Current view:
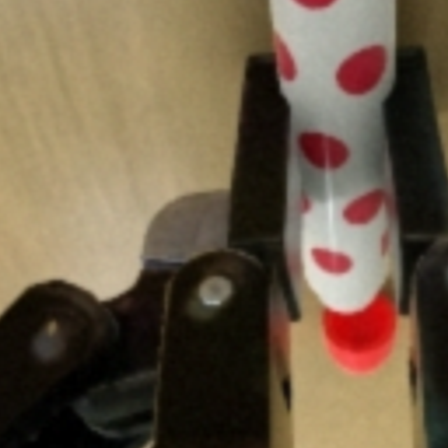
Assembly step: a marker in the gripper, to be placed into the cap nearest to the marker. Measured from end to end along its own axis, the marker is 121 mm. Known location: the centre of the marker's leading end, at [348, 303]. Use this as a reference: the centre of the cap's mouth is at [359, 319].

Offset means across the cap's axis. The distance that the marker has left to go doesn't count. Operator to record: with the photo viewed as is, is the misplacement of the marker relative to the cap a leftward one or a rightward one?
Leftward

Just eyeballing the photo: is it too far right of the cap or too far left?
It's too far left.

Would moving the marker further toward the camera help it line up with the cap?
No

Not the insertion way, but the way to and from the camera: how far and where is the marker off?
1.9 mm too close to the camera

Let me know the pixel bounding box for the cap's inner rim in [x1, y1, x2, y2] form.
[331, 295, 388, 344]

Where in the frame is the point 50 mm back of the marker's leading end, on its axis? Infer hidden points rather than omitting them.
[340, 158]

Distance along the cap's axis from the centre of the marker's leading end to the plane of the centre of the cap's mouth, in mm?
11.4 mm

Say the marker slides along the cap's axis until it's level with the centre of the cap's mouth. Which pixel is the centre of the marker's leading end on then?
[349, 327]
